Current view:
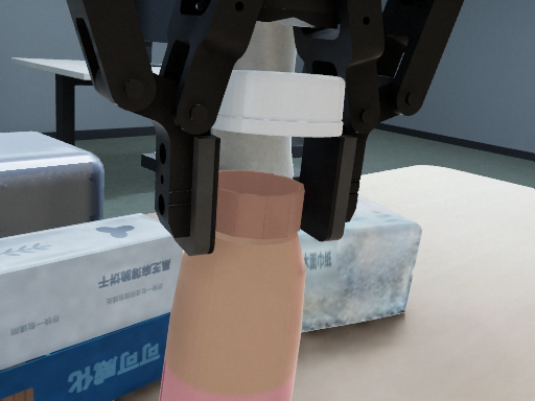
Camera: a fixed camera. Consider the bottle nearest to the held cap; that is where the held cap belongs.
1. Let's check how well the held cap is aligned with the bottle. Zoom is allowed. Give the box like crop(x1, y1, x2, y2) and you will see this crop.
crop(110, 30, 370, 290)
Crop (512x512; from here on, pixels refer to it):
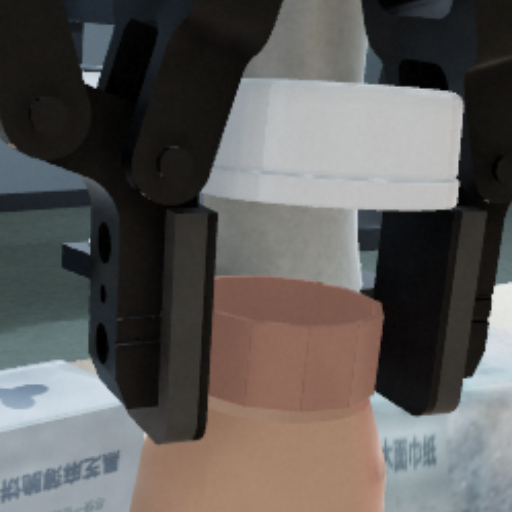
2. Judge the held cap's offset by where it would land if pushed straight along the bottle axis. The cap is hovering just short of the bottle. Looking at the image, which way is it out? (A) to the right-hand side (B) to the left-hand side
A
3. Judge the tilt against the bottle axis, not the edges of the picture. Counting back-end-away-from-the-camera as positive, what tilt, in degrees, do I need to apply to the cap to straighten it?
-5 degrees
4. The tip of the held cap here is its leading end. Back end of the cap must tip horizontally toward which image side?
Right
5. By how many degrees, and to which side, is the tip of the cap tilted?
2° to the right
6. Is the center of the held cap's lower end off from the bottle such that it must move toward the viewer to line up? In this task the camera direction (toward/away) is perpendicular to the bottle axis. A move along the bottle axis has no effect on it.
No
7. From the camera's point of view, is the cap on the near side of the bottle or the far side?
The near side.
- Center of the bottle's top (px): [283, 298]
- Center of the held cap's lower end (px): [327, 198]
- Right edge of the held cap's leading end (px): [455, 205]
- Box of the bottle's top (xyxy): [183, 273, 383, 326]
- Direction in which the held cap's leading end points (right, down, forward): [-0.06, 0.98, 0.19]
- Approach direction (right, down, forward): [-0.09, 0.96, 0.28]
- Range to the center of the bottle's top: 19.2 cm
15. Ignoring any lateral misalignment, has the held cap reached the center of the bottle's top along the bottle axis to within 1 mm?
No
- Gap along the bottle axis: 19.5 mm
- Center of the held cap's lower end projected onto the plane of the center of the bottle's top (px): [315, 316]
